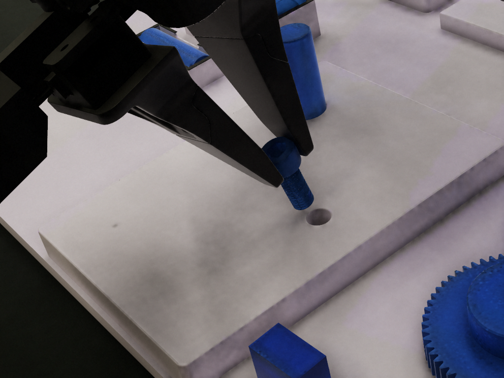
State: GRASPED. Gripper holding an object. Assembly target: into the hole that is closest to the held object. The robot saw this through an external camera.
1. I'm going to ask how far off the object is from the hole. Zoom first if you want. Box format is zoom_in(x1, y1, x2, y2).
zoom_in(240, 120, 360, 240)
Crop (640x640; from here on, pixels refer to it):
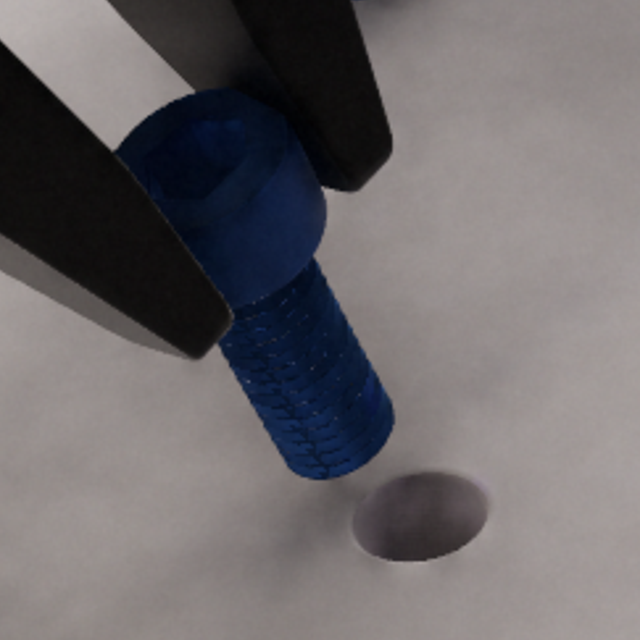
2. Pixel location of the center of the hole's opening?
(419, 514)
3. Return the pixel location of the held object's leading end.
(340, 435)
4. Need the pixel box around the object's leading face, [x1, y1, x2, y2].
[282, 389, 397, 482]
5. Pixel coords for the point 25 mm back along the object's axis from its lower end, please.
(209, 190)
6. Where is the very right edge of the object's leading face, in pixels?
(397, 415)
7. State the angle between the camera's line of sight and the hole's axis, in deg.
51°
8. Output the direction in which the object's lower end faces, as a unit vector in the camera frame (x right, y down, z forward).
[0.37, 0.64, 0.67]
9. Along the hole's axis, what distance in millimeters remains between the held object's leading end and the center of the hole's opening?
4.2 mm
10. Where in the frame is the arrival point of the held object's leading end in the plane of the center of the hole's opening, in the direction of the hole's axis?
(350, 483)
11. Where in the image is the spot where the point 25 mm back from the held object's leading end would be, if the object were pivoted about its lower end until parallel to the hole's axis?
(276, 137)
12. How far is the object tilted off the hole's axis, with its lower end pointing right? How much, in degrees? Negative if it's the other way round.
11
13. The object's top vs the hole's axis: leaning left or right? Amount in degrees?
left, 11°
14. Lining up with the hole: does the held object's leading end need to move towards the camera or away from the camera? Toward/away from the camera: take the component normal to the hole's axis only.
towards
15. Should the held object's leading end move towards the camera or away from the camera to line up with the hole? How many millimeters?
towards, 4.8 mm
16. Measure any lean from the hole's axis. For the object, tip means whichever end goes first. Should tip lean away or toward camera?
toward
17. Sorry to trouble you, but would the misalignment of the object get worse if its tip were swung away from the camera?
Yes
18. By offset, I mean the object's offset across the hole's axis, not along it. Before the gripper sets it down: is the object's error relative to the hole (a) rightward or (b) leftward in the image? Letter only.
b
